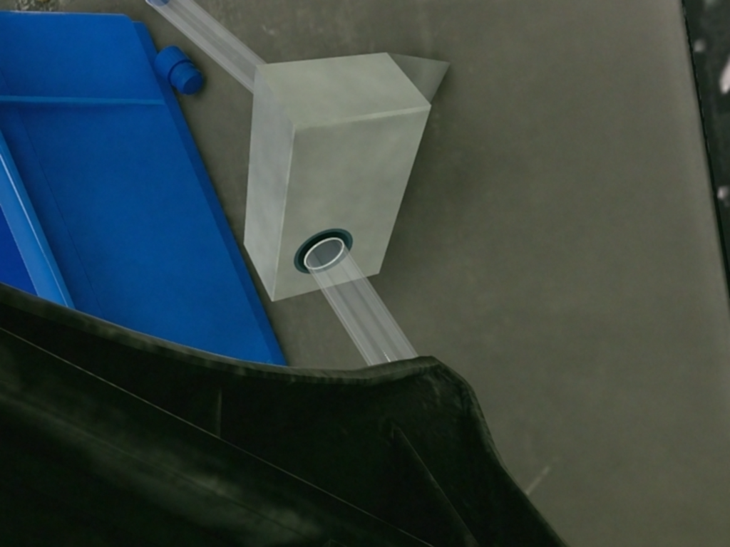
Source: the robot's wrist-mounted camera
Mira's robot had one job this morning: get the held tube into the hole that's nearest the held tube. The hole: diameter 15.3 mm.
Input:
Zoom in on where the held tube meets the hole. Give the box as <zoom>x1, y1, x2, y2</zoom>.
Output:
<zoom>250, 160, 460, 370</zoom>
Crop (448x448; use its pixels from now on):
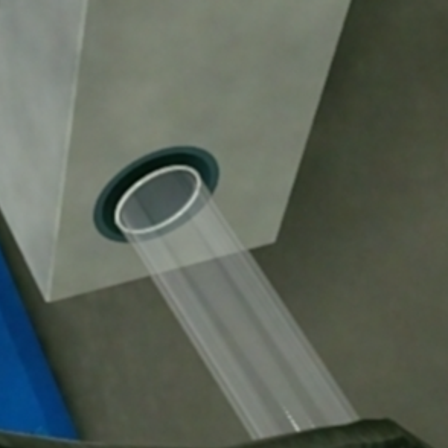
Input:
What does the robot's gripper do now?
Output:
Swing the held tube's rear end 2.5 deg left and 3.5 deg closer to the camera, pivoting on its leading end. Then push it straight in.
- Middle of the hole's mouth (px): [157, 195]
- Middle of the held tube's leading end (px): [157, 199]
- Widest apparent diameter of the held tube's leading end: 95 px
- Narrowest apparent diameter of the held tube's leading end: 49 px
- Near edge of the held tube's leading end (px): [145, 176]
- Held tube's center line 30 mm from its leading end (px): [276, 383]
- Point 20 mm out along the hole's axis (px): [225, 313]
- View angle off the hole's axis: 54.9 deg
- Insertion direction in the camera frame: [-0.44, -0.73, 0.52]
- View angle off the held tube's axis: 58.5 deg
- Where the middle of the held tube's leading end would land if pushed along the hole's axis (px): [155, 194]
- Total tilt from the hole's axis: 4.3 deg
